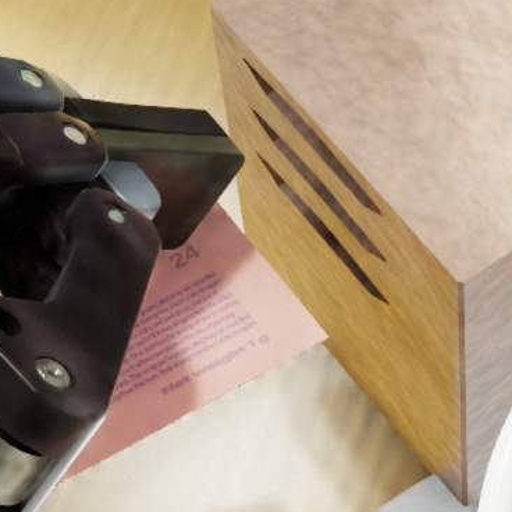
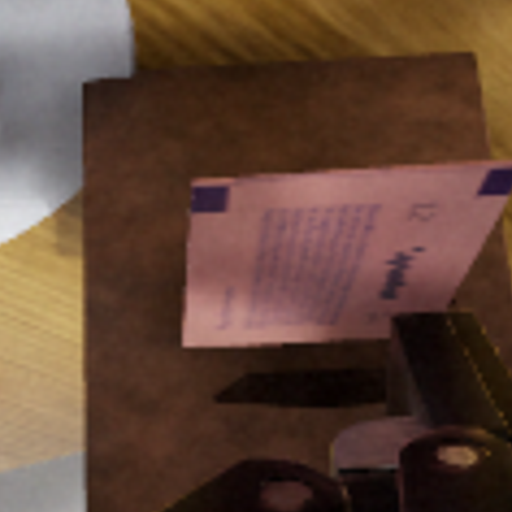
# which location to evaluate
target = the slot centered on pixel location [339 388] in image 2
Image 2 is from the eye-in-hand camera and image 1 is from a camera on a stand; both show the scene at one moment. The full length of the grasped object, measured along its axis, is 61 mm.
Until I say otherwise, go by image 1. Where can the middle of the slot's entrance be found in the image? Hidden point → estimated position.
[316, 184]

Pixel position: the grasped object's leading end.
[267, 261]

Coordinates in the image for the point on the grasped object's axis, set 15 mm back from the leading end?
[191, 303]

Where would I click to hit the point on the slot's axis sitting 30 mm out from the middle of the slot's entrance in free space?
[168, 280]

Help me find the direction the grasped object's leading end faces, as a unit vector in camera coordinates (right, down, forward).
[0.84, -0.45, 0.29]

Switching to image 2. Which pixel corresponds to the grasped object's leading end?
[306, 341]

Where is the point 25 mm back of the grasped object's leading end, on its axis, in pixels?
[324, 287]

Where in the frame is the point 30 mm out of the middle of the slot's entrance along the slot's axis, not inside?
[360, 312]

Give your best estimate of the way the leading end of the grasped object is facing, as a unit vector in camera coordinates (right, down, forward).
[0.03, 0.32, 0.95]

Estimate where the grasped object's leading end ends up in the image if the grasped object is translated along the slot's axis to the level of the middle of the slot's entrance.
[300, 375]

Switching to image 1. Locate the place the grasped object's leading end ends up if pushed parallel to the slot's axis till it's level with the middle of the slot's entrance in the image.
[337, 215]

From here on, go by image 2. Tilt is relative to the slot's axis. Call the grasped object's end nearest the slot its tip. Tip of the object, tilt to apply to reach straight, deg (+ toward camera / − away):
5°

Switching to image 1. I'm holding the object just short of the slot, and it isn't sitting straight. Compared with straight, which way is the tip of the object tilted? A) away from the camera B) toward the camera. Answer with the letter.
A

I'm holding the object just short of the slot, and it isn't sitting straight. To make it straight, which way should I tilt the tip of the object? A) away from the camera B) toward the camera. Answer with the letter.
B
